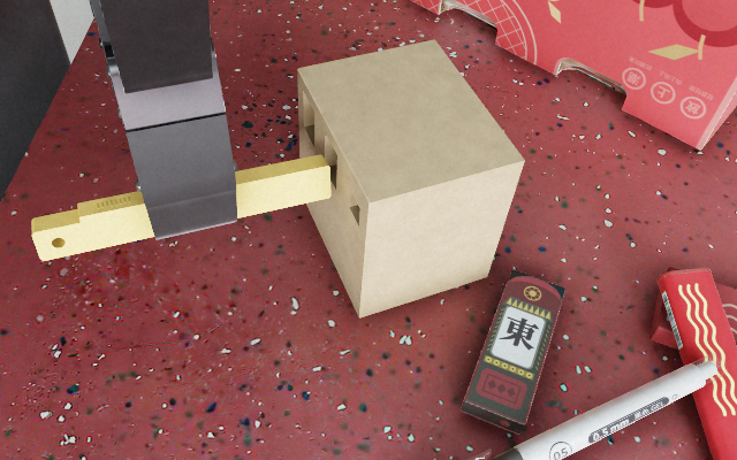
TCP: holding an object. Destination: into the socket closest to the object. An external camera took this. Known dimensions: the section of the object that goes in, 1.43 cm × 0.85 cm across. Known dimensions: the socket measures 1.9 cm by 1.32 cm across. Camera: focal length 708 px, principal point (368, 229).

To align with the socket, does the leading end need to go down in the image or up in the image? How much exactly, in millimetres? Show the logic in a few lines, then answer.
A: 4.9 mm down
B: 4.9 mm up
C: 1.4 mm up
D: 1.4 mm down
Leading end at (326, 175), socket at (330, 161)
Gap along the axis ≈ 2.8 mm
Pushed straight in, it lands at (334, 174)
Its miss has a component of 13.0 px down in the image
Scale that way ≈ 2.67 px/mm
Offset = 13.0 / 2.67 = 4.9 mm
So: B
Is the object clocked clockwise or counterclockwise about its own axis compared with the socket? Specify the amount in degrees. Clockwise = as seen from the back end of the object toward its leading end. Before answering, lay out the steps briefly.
Across its leading end, its midline runs from (326, 159) to (327, 191)
Matched to the socket, that would run from (327, 162) to (326, 188)
So it's rolled about 14° counterclockwise
So: 14 deg counterclockwise
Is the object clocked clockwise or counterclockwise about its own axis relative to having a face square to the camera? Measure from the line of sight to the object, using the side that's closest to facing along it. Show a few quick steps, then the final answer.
Across its leading end, its midline runs from (326, 159) to (327, 191)
Square to the camera, that would run from (322, 157) to (330, 194)
So it's rolled about 34° clockwise
So: Clockwise
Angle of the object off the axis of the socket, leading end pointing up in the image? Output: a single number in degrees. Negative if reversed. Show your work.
Leading end at (326, 175)
50 mm back along its center line: (193, 204)
If it were straight, that would be at (194, 210)
The difference has a component of 6.1 px up in the image
At about 2.83 px/mm, that's 6.1 / 2.83 = 2.2 mm
Its back end leans asin(2.2 / 50) = 3° that way, so its leading end points down in the image
So: -3
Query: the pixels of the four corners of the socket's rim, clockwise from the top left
(324, 131), (337, 155), (336, 190), (324, 167)
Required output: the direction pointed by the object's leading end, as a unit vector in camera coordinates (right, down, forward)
[0.93, -0.22, 0.30]
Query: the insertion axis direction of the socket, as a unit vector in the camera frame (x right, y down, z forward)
[0.92, -0.26, 0.28]
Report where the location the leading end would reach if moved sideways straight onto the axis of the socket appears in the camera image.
(323, 163)
